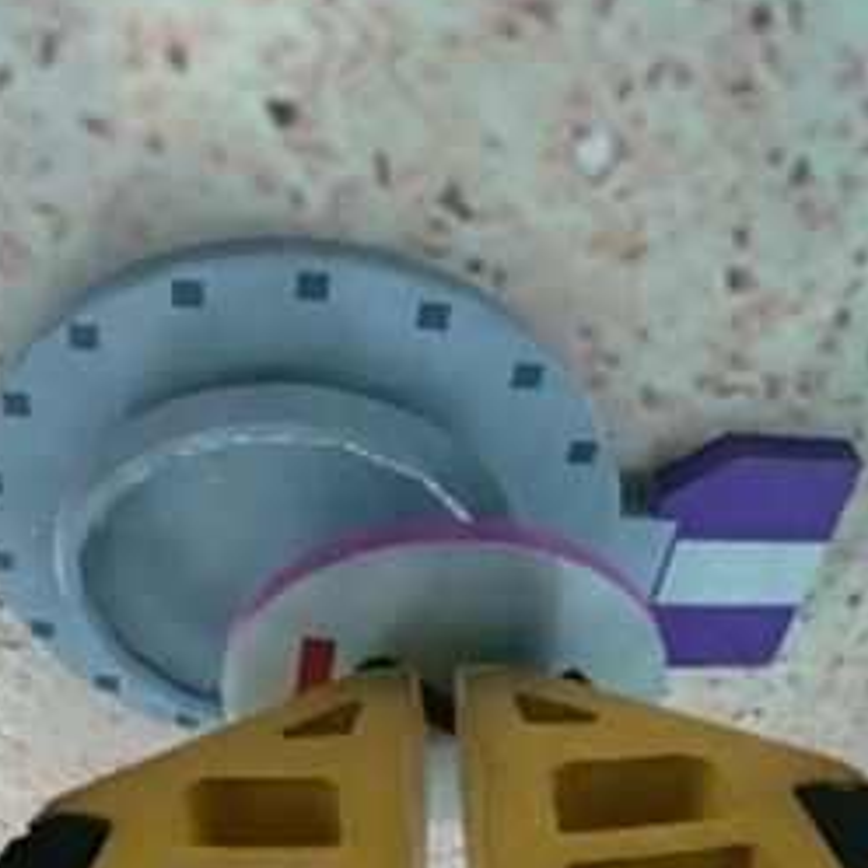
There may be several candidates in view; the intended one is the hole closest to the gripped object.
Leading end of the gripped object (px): [443, 677]
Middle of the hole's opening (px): [286, 603]
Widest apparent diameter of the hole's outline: 408 px
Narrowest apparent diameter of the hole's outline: 282 px
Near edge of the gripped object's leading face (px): [454, 515]
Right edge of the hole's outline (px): [493, 601]
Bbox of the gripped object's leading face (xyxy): [225, 517, 658, 796]
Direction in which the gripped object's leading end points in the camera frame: [-0.04, -0.49, 0.87]
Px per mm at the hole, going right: 9.7
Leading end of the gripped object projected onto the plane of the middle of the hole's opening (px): [435, 578]

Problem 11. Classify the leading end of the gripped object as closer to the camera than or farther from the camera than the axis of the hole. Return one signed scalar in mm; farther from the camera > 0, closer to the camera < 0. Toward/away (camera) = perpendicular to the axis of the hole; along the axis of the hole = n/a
-4

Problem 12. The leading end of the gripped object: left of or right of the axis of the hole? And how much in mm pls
15 mm right
